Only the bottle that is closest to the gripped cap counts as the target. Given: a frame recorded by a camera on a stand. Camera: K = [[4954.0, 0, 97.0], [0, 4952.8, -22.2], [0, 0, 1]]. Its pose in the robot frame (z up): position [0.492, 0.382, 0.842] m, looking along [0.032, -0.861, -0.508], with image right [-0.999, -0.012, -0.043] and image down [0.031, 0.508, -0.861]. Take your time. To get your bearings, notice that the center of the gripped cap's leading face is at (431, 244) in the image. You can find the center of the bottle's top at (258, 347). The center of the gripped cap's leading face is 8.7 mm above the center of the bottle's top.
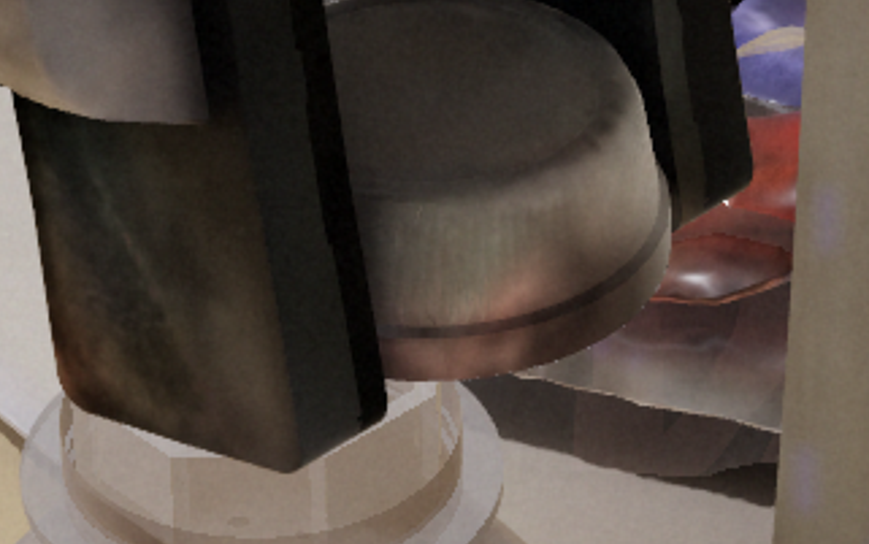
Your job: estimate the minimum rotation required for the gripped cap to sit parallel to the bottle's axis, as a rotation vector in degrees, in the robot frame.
[-1, -1, 0]
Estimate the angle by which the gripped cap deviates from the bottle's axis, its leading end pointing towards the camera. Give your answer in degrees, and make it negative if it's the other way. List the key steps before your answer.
Leading end at (431, 244)
10 mm back along its center line: (427, 107)
If it were straight, that would be at (430, 108)
The difference has a component of 1.1 px further from the camera
At about 8.71 px/mm, that's 1.1 / 8.71 = 0.1 mm
Its upper end leans asin(0.1 / 10) = 1° that way, so its leading end points nearer to the camera
Answer: 1
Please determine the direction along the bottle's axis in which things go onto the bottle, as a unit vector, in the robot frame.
[0.00, 0.00, -1.00]
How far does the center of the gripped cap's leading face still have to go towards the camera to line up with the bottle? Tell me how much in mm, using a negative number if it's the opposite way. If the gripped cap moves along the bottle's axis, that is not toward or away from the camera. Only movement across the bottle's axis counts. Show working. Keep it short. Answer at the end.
Leading end at (431, 244), bottle at (258, 347)
Gap along the axis ≈ 8.7 mm
Pushed straight on, it lands at (433, 360)
Its miss has a component of 15.6 px nearer to the camera
Scale that way ≈ 9.09 px/mm
Offset = 15.6 / 9.09 = 1.7 mm
Answer: -1.7
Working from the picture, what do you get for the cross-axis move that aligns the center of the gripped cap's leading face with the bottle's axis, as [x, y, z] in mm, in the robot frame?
[11.0, -1.9, 0.0]
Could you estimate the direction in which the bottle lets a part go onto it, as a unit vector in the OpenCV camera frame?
[0.04, 0.86, 0.51]
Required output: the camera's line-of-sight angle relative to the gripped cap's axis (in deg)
57°
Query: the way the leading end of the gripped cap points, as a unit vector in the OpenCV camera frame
[0.06, 0.87, 0.50]
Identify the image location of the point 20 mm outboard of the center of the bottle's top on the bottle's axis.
(249, 79)
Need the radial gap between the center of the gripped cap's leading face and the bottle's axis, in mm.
11.1 mm
